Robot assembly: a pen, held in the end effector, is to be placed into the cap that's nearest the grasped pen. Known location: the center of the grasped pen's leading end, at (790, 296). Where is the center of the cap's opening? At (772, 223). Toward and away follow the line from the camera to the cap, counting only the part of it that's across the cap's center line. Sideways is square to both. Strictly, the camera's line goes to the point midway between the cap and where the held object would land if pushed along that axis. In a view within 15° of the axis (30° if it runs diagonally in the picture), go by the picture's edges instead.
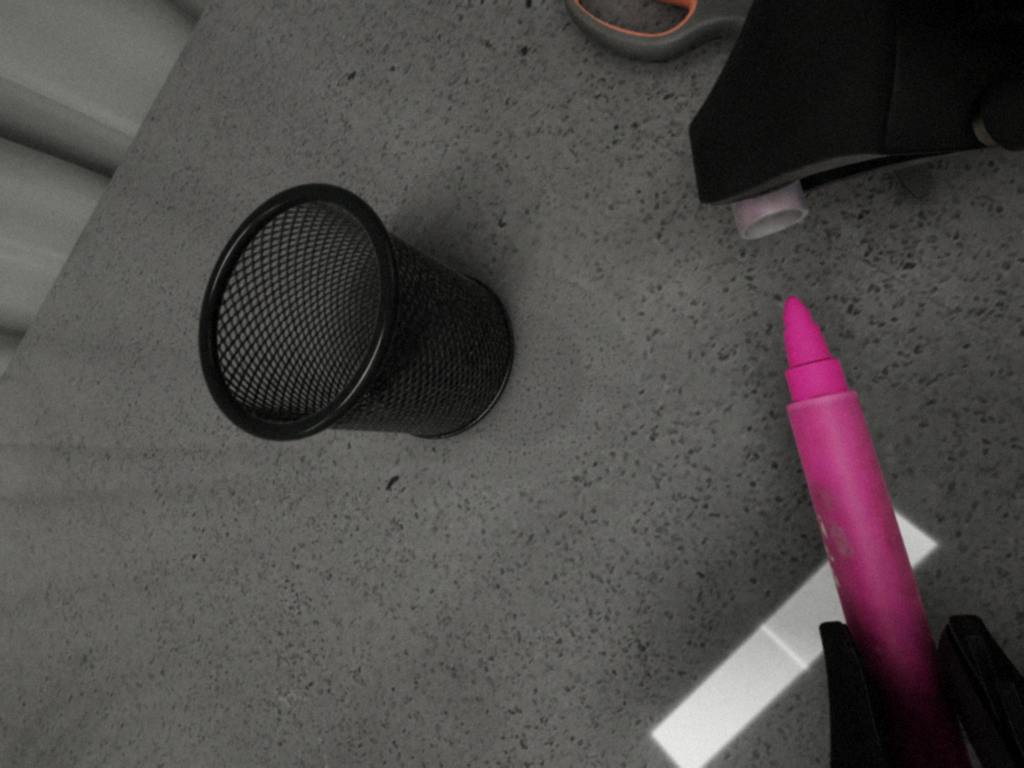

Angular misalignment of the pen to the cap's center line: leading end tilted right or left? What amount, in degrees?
0°
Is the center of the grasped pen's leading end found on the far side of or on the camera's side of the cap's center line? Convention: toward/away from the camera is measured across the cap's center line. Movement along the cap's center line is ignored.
Far side
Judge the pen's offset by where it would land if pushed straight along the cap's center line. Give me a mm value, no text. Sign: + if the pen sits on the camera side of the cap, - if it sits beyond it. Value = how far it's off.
-8.1
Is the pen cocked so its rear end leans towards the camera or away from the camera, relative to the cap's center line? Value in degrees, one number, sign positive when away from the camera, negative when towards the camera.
0
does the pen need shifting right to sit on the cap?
yes
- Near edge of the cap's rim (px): (770, 215)
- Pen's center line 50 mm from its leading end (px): (852, 504)
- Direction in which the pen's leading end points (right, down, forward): [-0.19, -0.97, 0.16]
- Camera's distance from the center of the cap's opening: 14.5 cm
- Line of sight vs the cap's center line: 72°
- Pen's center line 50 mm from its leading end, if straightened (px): (853, 504)
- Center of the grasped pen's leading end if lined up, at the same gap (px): (792, 288)
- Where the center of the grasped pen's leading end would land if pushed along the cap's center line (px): (772, 235)
